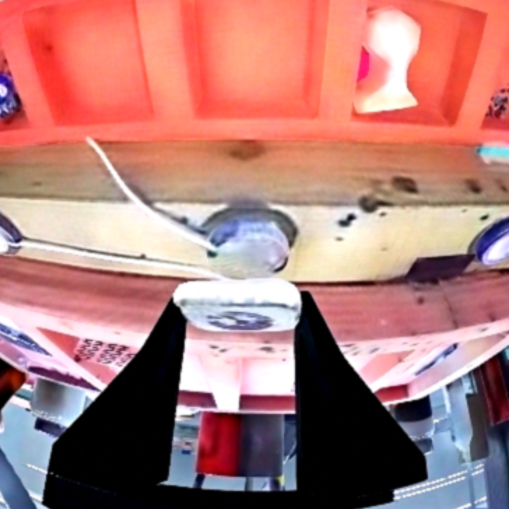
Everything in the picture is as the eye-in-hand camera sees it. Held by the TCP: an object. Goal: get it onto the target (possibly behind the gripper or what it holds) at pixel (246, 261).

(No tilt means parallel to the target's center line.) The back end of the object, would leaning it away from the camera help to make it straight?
No

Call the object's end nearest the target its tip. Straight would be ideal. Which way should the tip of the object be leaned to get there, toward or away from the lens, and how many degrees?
Away from the lens, 8°

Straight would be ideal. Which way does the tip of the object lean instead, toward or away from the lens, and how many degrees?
Toward the lens, 8°

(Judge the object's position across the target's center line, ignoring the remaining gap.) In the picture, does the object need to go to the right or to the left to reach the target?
It needs to go to the right.

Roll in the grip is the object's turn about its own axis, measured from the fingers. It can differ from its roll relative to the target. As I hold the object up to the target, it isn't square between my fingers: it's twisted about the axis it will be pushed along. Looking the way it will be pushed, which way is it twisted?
Counterclockwise

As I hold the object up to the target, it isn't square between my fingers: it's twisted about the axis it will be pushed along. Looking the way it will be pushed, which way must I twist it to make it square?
Clockwise
